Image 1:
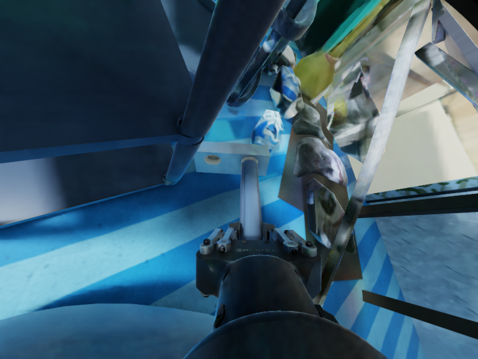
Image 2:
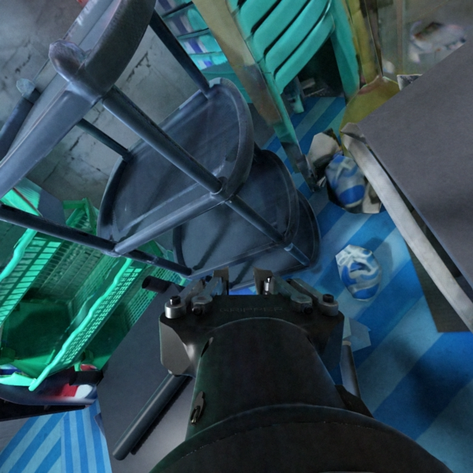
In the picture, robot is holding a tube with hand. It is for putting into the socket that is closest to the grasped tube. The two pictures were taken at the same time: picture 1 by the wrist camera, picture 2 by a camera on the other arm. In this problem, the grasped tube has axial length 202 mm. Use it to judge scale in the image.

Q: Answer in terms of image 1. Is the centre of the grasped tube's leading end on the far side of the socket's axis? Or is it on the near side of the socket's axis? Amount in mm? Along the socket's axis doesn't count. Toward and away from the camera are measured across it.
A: Unclear from this view: probably between 6.0 mm to the near side and 4.0 mm to the far side. I'd look again from closer, or from another side.
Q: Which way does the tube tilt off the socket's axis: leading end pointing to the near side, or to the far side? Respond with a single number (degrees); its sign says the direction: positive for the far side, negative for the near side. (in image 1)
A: -4.2
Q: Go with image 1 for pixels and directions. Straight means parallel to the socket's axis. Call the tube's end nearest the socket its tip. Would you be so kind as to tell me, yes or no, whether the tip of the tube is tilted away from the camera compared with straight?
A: No
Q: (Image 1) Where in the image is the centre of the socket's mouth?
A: [249, 162]
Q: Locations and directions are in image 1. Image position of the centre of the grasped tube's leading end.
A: [249, 164]
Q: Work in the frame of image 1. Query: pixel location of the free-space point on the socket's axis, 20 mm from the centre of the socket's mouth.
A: [249, 167]
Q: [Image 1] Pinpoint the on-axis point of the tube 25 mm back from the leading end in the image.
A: [249, 172]
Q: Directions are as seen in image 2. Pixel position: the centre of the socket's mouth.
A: [343, 344]
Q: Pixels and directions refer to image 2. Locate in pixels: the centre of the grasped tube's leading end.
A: [343, 347]
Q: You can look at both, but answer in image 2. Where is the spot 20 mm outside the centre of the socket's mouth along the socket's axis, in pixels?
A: [345, 353]
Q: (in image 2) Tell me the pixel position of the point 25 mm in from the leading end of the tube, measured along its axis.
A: [346, 359]
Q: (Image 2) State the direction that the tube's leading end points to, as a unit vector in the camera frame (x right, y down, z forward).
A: [0.15, -0.66, 0.74]
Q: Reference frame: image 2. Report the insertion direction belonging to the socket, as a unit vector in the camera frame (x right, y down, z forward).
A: [0.22, -0.63, 0.74]
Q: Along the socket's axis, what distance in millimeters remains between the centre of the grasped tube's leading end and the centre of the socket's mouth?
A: 8.2 mm
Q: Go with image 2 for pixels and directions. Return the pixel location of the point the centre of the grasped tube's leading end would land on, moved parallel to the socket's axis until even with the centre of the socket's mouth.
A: [343, 344]
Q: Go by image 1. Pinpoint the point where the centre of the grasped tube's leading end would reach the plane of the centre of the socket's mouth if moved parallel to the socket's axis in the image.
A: [249, 161]
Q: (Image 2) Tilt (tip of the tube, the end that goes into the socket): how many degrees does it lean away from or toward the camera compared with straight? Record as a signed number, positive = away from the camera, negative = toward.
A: -2.8°
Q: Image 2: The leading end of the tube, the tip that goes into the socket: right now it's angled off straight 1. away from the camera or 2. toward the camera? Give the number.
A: 2
